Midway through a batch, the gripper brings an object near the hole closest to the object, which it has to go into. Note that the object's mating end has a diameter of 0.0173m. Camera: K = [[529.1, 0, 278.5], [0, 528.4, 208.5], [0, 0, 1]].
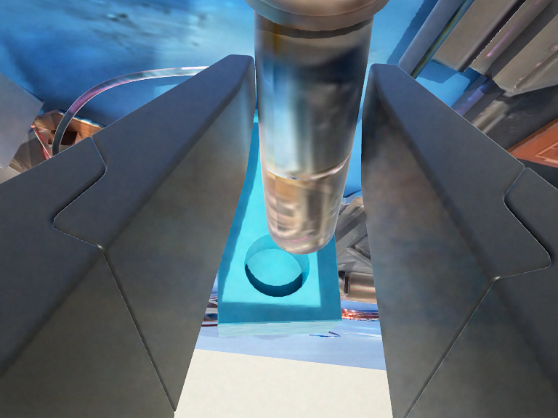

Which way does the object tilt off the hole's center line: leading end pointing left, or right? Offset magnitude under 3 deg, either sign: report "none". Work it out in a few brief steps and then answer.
Leading end at [301, 224]
50 mm back along its center line: [308, 107]
If it were straight, that would be at [340, 123]
The difference has a component of 35.6 px left
At about 6.03 px/mm, that's 35.6 / 6.03 = 5.9 mm
Its back end leans asin(5.9 / 50) = 7° that way, so its leading end points right
Answer: right
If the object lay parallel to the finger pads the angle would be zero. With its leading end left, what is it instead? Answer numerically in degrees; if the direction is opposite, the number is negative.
0
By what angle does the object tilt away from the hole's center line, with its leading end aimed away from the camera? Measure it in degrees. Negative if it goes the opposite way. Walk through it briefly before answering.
If it were straight, the object would be seen about 21° from end-on
It's seen about 23° from end-on
Its back end leans 23 - 21 = 2° away from the camera, so its leading end points toward the camera
Answer: -2
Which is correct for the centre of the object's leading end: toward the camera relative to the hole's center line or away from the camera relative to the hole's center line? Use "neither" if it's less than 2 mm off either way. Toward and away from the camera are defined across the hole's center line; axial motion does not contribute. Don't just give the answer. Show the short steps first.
Leading end at [301, 224], hole at [277, 264]
Gap along the axis ≈ 29.9 mm
Pushed straight in, it lands at [288, 257]
Its miss has a component of 10.9 px away from the camera
Scale that way ≈ 3.16 px/mm
Offset = 10.9 / 3.16 = 3.4 mm
Answer: away
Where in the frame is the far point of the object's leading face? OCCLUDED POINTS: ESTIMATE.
[311, 195]
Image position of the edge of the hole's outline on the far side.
[287, 235]
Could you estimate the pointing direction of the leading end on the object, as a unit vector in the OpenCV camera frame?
[0.01, 0.42, 0.91]
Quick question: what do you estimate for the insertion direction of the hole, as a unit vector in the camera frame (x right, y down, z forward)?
[-0.09, 0.36, 0.93]
